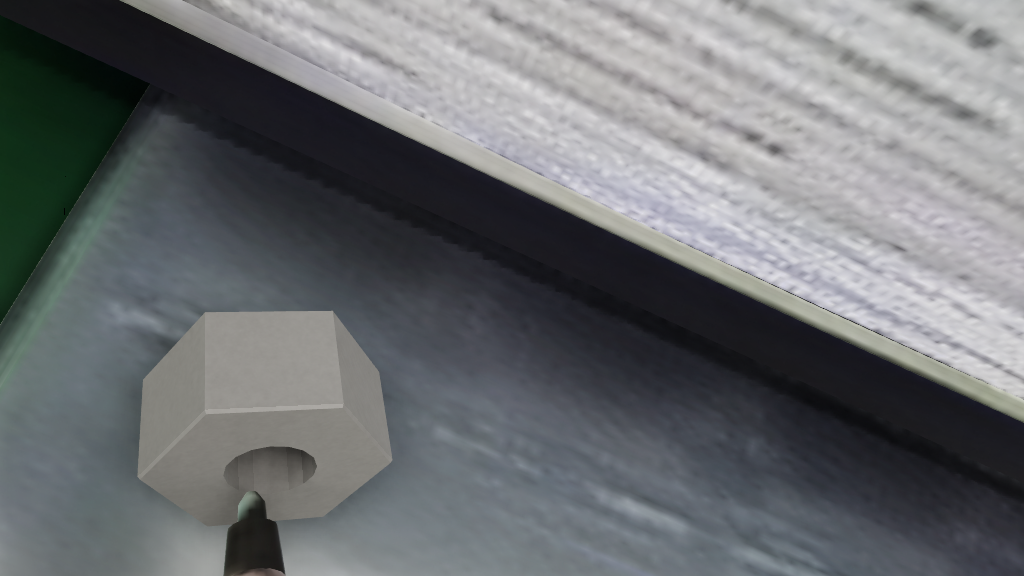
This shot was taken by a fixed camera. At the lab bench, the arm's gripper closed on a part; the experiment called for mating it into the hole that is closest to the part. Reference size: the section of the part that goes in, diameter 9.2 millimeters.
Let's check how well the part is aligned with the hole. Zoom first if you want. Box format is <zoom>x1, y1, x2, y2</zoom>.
<zoom>150, 366, 360, 576</zoom>
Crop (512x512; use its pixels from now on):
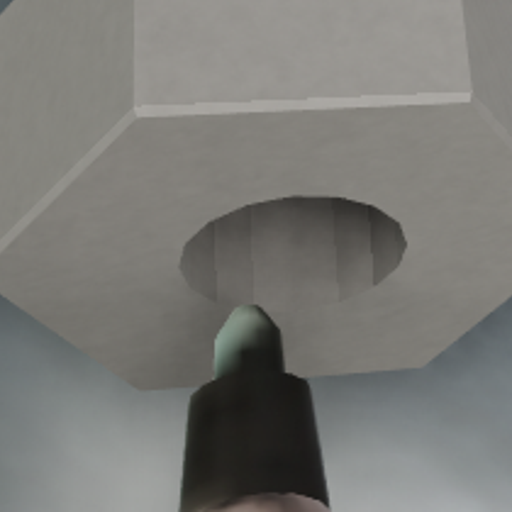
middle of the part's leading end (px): (247, 311)
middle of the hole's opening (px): (294, 255)
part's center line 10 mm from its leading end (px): (252, 448)
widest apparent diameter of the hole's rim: 226 px
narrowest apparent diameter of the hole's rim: 112 px
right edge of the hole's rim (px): (407, 244)
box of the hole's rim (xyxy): [180, 196, 404, 311]
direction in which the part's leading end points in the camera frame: [-0.21, -0.75, 0.63]
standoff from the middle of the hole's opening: 3.0 mm
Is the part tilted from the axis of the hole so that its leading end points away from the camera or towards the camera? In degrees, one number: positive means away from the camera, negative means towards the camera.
-1
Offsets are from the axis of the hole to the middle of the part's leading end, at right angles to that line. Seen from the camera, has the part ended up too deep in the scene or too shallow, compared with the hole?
Too deep
